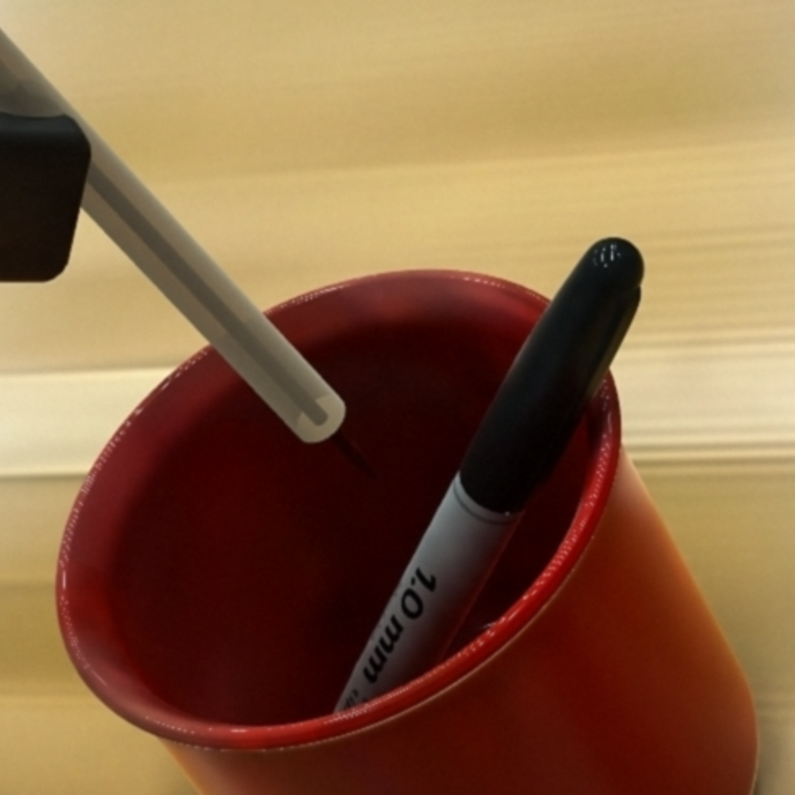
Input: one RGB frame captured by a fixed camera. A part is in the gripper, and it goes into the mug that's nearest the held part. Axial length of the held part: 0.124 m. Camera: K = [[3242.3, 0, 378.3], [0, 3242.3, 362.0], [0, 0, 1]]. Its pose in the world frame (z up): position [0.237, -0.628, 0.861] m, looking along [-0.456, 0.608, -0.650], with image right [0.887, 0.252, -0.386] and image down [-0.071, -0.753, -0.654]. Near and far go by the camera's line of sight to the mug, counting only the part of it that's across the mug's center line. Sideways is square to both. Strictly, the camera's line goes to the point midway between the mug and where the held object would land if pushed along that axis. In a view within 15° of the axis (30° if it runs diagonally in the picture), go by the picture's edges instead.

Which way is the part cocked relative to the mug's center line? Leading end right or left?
right

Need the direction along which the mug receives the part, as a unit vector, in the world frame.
[0.00, 0.00, -1.00]

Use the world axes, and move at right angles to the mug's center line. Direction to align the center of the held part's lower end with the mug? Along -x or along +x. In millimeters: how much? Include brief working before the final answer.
Move right ≈ -6.9 mm, along [0.78, 0.63, 0.00]
Move to the far side ≈ 5.8 mm, along [-0.63, 0.78, 0.00]
x: -6.9 × 0.78 + 5.8 × -0.63 = -9.0 mm
=> -x, 9.0 mm

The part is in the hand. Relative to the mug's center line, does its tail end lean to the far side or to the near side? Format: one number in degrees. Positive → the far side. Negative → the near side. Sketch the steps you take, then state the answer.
If it were straight, the part would be seen about 48° from end-on
It's seen about 47° from end-on
Its tail end leans 48 - 47 = 1° to the near side, so its leading end points to the far side
=> -1

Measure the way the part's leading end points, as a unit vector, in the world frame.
[0.10, 0.11, -0.99]

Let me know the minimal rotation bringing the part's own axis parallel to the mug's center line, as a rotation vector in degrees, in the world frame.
[-6, 6, 0]

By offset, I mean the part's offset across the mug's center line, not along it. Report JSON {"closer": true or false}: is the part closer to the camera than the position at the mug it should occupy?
{"closer": true}

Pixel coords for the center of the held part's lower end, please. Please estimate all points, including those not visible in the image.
(377, 479)

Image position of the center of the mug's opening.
(327, 490)

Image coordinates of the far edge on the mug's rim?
(233, 335)

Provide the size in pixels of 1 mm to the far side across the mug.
4.6

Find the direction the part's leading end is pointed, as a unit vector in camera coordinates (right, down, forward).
[0.50, 0.56, 0.67]

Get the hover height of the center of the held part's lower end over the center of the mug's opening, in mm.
1.8 mm

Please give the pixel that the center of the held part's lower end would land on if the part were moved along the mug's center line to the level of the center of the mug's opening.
(382, 487)
